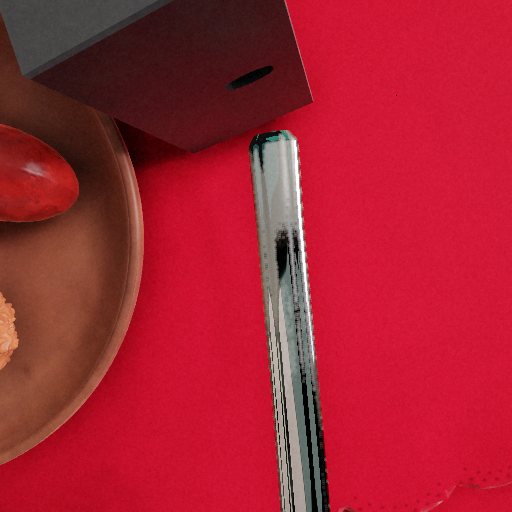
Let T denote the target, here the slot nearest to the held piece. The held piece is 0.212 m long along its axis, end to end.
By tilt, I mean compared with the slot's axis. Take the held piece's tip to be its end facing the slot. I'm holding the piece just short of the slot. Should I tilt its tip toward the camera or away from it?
Toward the camera.
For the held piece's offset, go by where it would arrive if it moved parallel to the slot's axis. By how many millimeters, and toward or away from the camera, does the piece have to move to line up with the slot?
6.1 mm away from the camera.
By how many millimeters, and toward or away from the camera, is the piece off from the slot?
6.1 mm toward the camera.
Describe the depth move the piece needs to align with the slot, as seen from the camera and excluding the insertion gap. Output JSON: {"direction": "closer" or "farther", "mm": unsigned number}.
{"direction": "farther", "mm": 6.1}
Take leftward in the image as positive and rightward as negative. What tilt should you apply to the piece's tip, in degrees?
14°
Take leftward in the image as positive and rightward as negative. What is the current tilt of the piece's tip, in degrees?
-14°
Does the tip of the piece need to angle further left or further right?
Further left
